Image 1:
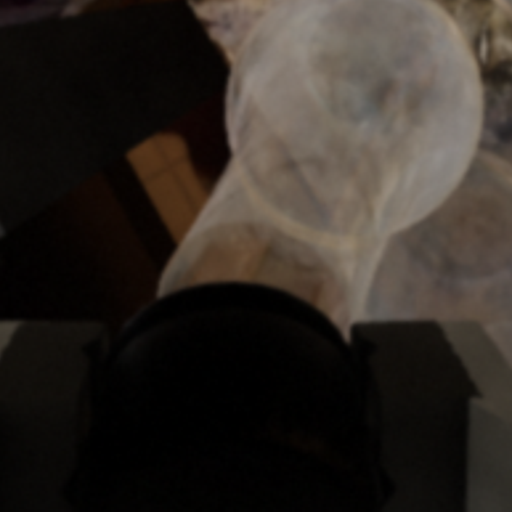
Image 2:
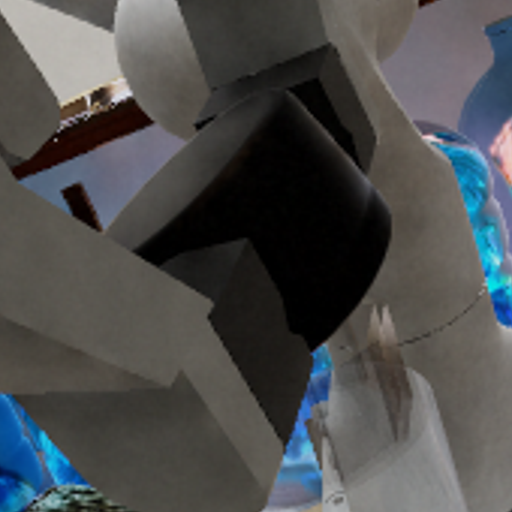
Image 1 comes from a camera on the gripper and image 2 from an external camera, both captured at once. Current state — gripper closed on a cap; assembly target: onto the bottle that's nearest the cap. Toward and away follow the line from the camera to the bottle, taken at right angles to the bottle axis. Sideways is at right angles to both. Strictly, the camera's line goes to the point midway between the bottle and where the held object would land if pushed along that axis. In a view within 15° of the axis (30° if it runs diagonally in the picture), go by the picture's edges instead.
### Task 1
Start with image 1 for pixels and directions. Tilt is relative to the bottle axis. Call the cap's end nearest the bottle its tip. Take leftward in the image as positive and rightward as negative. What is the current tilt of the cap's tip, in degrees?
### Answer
19.1°
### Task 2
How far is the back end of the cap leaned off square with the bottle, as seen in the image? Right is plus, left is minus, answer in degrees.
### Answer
19.1°
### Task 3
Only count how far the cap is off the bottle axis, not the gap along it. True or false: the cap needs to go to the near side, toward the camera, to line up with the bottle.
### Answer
False
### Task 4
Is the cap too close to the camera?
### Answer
Yes.
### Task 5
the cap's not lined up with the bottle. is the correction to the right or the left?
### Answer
to the left
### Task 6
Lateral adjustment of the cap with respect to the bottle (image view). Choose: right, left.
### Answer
Left
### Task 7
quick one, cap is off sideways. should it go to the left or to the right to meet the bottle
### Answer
to the left
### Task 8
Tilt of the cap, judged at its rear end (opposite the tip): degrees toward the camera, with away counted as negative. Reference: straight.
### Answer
-8.8°
